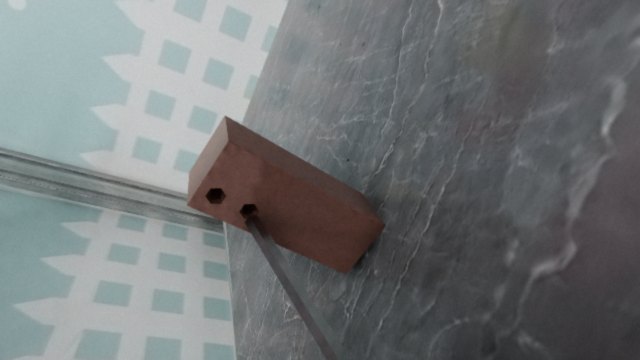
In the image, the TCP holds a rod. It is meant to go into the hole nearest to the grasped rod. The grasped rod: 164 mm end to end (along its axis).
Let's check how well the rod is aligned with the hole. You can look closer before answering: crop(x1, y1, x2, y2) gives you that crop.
crop(190, 170, 290, 270)
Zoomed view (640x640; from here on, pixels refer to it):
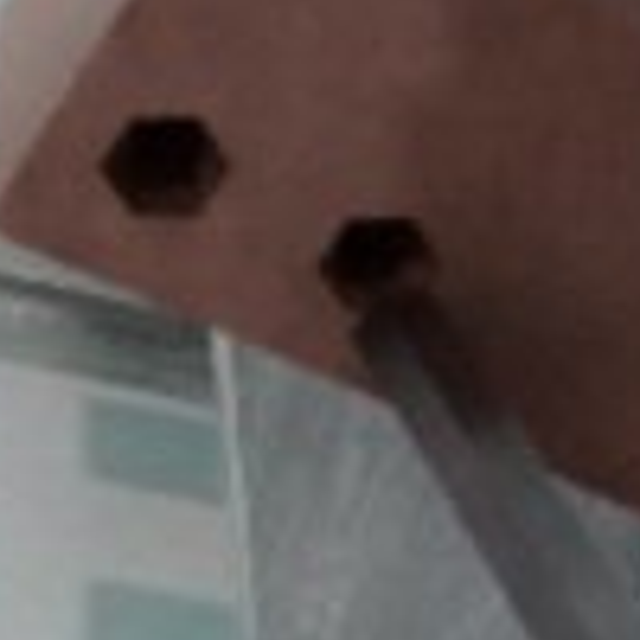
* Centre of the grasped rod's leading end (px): (399, 327)
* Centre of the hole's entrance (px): (379, 265)
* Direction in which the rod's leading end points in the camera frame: [-0.47, -0.46, 0.76]
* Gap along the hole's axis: 2.5 mm
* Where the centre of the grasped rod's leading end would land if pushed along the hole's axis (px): (394, 301)

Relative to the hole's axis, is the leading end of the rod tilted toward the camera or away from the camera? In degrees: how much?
Toward, 4 degrees

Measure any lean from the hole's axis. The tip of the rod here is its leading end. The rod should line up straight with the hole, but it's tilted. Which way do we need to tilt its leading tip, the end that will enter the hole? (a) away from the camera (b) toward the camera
a

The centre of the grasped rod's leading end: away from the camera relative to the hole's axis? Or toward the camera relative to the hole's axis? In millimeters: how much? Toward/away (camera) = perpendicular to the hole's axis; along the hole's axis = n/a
Away, 2.3 mm

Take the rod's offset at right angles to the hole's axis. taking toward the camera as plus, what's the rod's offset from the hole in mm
-2.3 mm

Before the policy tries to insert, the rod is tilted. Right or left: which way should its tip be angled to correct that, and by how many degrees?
Right, 13 degrees

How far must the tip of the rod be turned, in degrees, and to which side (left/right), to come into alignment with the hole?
13 degrees, right
